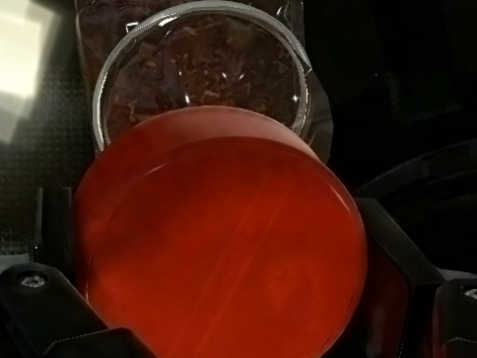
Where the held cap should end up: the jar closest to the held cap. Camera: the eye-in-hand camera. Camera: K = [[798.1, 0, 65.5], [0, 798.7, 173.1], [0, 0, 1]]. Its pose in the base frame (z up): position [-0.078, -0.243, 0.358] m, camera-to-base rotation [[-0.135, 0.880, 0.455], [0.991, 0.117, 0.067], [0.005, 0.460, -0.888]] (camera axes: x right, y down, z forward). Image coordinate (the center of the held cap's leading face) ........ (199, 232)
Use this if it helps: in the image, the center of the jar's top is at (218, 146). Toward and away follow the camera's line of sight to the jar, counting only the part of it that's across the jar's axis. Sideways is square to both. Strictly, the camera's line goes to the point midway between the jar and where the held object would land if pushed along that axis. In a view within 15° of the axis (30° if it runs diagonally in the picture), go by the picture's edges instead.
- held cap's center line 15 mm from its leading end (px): (215, 265)
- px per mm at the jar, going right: 4.6
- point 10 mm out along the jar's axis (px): (227, 166)
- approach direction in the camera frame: [-0.01, -0.46, 0.89]
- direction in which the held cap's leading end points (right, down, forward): [-0.05, -0.35, 0.93]
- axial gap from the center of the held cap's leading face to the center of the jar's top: 15.9 mm
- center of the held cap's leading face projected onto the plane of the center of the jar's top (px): (189, 195)
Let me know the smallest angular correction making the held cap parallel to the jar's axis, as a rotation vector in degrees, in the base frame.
[2, 7, 0]
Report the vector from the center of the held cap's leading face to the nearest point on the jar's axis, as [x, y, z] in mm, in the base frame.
[-13.1, 3.9, 0.0]
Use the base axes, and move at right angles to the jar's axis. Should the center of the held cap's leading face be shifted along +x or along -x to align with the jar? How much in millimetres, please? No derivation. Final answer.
13.1 mm -x
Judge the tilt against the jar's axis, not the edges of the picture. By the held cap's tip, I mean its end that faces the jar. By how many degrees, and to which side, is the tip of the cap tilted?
4.7° to the left
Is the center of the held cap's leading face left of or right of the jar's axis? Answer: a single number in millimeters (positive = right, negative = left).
-9.8
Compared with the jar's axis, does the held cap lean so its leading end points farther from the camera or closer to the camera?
farther
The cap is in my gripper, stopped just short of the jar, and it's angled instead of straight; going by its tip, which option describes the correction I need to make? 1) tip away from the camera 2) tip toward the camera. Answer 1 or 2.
2
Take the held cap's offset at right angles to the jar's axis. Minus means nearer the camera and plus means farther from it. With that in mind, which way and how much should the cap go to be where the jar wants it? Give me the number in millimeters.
-9.6 mm
